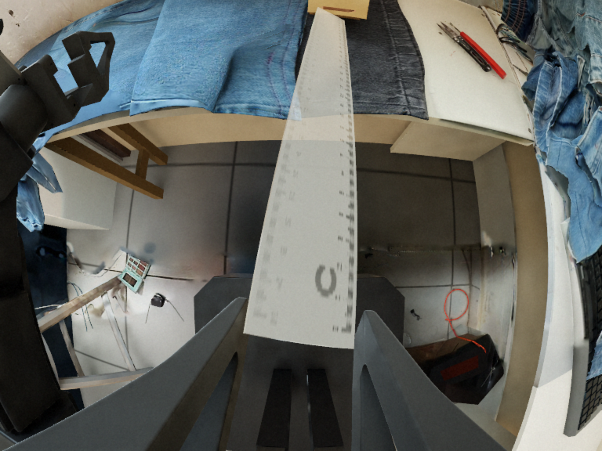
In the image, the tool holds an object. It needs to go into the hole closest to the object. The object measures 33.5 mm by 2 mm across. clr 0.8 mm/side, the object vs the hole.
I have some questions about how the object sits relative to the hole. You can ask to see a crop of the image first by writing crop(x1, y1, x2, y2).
crop(290, 0, 390, 100)
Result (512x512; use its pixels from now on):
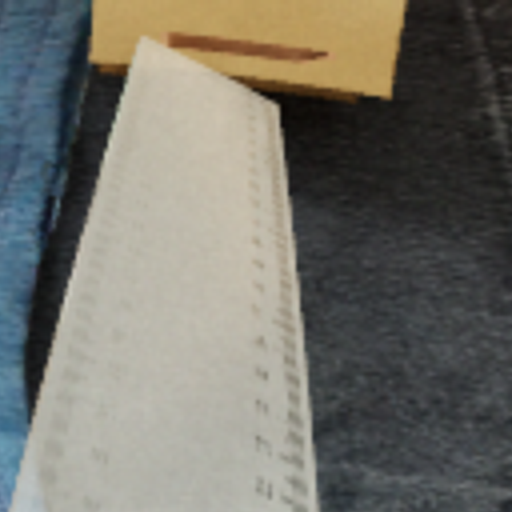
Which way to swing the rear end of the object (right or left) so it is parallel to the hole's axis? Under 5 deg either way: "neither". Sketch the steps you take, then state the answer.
Leading end at x=208, y=72
50 mm back along its center line: x=205, y=128
If it were straight, that would be at x=214, y=107
The difference has a component of 8.6 px left
At about 5.38 px/mm, that's 8.6 / 5.38 = 1.6 mm
Its rear end leans asin(1.6 / 50) = 2° that way, so its leading end points right
=> neither
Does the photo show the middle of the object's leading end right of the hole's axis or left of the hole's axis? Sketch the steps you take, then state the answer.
Leading end at x=208, y=72, hole at x=248, y=48
Gap along the axis ≈ 6.1 mm
Pushed straight in, it lands at x=207, y=69
Its miss has a component of 39.3 px left
Scale that way ≈ 4.55 px/mm
Offset = 39.3 / 4.55 = 8.6 mm
=> Left
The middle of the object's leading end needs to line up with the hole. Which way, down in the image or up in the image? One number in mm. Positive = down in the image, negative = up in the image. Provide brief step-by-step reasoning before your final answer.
Leading end at x=208, y=72, hole at x=248, y=48
Gap along the axis ≈ 6.1 mm
Pushed straight in, it lands at x=207, y=69
Its miss has a component of 23.5 px down in the image
Scale that way ≈ 4.03 px/mm
Offset = 23.5 / 4.03 = 5.8 mm
=> -5.8
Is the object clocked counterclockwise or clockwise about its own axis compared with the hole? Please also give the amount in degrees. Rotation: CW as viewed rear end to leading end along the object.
Clockwise, 23 deg
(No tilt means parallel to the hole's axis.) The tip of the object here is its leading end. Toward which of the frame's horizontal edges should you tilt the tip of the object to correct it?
Toward the bottom edge
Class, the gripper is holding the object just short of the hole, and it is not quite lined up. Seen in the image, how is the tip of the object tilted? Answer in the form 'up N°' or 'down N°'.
up 5°
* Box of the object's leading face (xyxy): [139, 38, 277, 104]
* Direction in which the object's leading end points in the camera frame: [0.10, -0.86, 0.51]
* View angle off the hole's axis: 8 deg
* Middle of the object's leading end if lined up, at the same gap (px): x=249, y=51
